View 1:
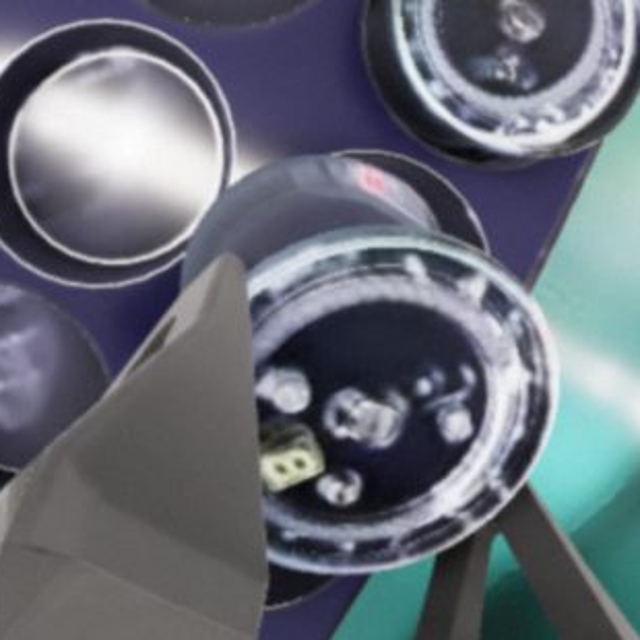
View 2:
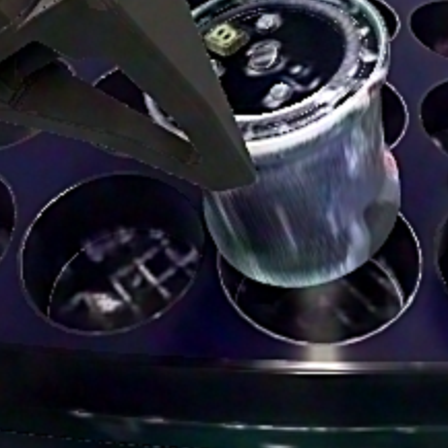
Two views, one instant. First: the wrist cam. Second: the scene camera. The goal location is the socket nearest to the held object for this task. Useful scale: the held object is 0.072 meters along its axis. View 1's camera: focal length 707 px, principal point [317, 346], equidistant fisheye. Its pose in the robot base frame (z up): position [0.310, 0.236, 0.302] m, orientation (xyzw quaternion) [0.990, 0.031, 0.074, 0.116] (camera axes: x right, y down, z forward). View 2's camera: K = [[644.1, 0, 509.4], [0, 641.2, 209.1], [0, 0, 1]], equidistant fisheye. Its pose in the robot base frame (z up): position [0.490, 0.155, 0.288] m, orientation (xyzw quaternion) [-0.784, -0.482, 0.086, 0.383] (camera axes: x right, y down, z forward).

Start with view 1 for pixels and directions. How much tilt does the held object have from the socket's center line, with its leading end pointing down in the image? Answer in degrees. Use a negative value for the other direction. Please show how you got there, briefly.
Leading end at [313, 283]
50 mm back along its center line: [351, 371]
If it were straight, that would be at [347, 321]
The difference has a component of 51.6 px down in the image
At about 4.83 px/mm, that's 51.6 / 4.83 = 10.7 mm
Its tail end leans asin(10.7 / 50) = 12° that way, so its leading end points up in the image
Final answer: -12

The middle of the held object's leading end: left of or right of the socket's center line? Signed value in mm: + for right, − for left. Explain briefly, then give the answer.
Leading end at [313, 283], socket at [366, 283]
Gap along the axis ≈ 10.2 mm
Pushed straight in, it lands at [308, 278]
Its miss has a component of 57.6 px left
Scale that way ≈ 3.48 px/mm
Offset = 57.6 / 3.48 = 16.6 mm
Final answer: -16.6
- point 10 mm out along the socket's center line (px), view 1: [374, 288]
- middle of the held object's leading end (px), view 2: [304, 203]
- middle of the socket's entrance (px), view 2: [319, 255]
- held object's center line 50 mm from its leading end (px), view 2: [276, 105]
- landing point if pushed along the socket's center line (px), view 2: [304, 222]

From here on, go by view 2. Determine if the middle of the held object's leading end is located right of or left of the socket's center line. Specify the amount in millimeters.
left, 5.7 mm

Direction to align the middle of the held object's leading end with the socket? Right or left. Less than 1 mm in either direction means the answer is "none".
right
